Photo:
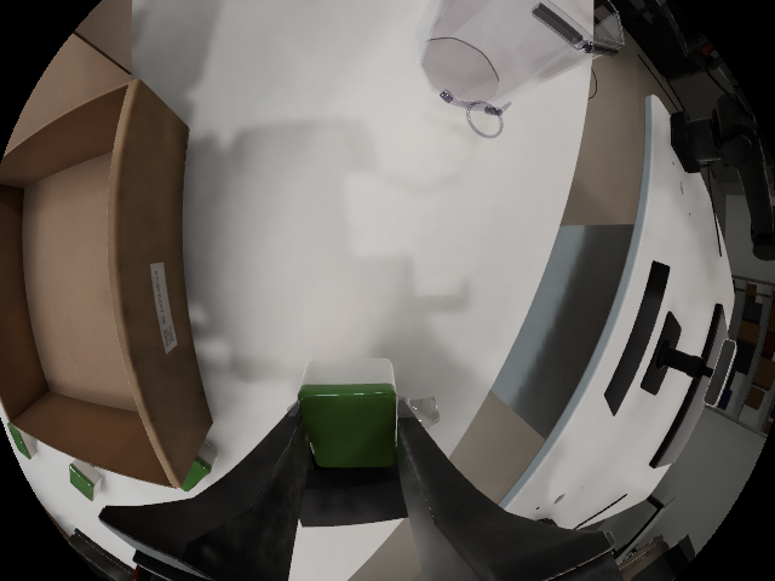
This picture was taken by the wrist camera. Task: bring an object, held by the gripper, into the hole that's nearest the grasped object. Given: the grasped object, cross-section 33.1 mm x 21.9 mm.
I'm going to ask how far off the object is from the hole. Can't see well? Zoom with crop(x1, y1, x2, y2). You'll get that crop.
crop(260, 320, 500, 560)
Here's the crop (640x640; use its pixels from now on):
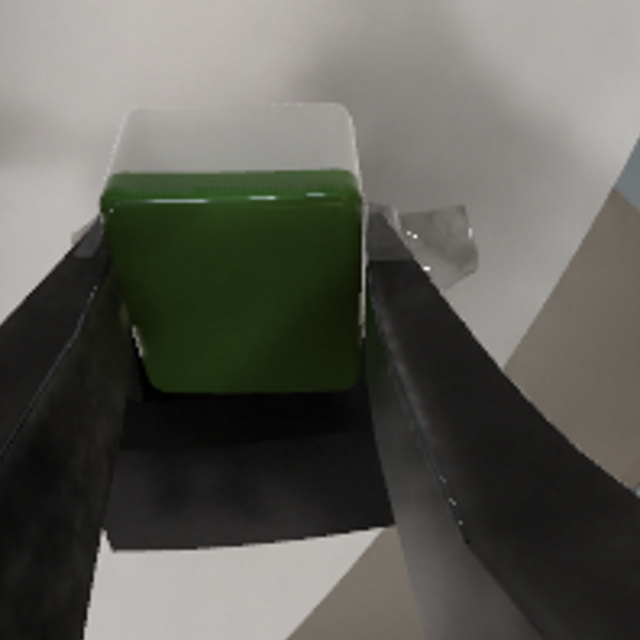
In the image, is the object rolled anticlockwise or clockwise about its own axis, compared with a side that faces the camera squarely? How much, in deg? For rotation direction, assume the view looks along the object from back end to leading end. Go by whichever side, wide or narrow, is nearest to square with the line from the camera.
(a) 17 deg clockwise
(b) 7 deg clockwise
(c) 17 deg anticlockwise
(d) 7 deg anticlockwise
b
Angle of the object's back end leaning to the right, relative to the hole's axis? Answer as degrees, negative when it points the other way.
-2
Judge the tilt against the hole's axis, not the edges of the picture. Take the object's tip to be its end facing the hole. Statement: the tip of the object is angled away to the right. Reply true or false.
true
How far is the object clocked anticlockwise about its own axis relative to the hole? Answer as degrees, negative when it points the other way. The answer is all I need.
-8
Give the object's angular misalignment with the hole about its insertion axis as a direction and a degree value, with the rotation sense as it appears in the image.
clockwise 8 deg
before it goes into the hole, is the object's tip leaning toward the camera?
no
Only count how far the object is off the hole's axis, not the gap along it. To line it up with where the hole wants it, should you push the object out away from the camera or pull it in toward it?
Push out
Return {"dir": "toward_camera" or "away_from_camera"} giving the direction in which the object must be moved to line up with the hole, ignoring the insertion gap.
{"dir": "away_from_camera"}
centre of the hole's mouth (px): (223, 353)
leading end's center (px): (255, 346)
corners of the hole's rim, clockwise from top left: (129, 319), (308, 307), (330, 387), (125, 402)
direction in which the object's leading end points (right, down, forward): [0.01, 0.94, 0.35]
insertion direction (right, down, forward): [0.00, 0.99, 0.17]
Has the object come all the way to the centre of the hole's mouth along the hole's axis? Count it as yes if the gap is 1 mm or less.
no
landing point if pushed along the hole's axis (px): (257, 376)
